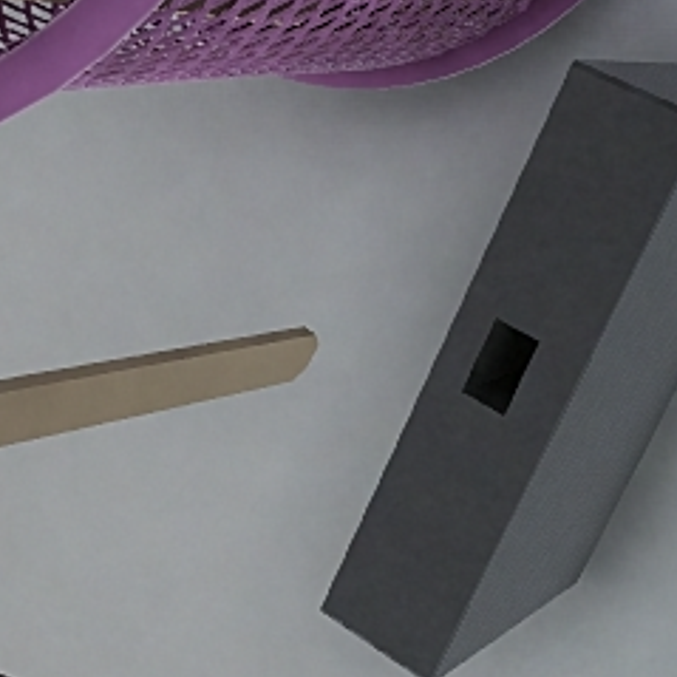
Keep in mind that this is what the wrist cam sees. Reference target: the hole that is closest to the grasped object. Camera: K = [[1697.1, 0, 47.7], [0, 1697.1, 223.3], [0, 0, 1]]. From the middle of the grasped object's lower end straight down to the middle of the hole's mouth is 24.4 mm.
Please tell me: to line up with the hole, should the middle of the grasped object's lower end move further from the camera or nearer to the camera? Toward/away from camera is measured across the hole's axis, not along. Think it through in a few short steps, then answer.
Leading end at (306, 352), hole at (500, 367)
Gap along the axis ≈ 24.4 mm
Pushed straight in, it lands at (423, 320)
Its miss has a component of 57.1 px further from the camera
Scale that way ≈ 9.83 px/mm
Offset = 57.1 / 9.83 = 5.8 mm
Answer: nearer

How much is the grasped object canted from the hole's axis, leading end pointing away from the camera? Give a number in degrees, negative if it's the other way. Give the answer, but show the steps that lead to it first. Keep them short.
If it were straight, the grasped object would be seen about 28° from end-on
It's seen about 29° from end-on
Its back end leans 29 - 28 = 1° further from the camera, so its leading end points nearer to the camera
Answer: -1

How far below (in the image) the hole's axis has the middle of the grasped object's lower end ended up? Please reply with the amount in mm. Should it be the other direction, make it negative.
-6.3

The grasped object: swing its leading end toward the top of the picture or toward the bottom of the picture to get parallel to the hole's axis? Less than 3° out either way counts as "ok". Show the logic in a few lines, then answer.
Leading end at (306, 352)
30 mm back along its center line: (101, 393)
If it were straight, that would be at (110, 405)
The difference has a component of 14.3 px toward the top of the picture
At about 14.22 px/mm, that's 14.3 / 14.22 = 1.0 mm
Its back end leans asin(1.0 / 30) = 2° that way, so its leading end points toward the bottom of the picture
Answer: ok

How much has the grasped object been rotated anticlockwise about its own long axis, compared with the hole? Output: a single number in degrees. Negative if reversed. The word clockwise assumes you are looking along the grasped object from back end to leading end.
-4

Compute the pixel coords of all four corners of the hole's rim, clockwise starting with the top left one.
(496, 317), (539, 341), (504, 416), (461, 391)

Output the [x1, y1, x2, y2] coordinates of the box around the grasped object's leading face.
[288, 324, 324, 379]

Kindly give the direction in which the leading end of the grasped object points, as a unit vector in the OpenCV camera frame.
[0.60, -0.04, 0.80]
